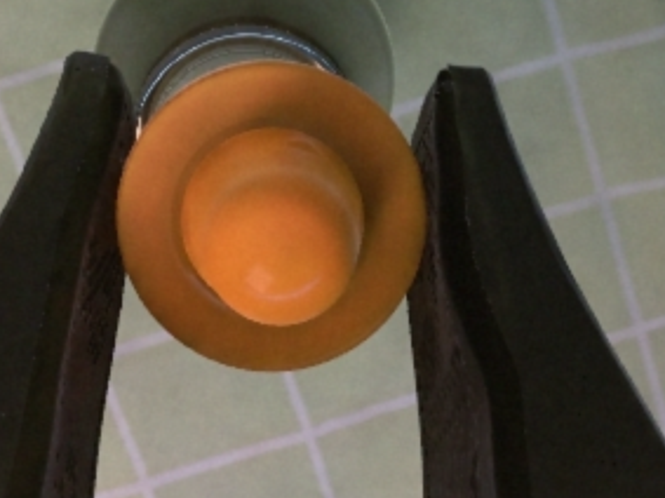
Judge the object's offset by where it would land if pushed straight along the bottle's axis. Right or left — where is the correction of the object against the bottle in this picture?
Left

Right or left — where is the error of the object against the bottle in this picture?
Right

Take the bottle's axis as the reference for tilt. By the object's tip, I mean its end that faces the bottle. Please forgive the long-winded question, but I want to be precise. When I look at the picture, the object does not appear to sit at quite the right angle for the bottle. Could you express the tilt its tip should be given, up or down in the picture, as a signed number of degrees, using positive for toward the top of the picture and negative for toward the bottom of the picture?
+11°

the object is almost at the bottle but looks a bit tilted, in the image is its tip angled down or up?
its tip is angled down.

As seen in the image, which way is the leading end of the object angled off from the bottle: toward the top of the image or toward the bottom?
bottom
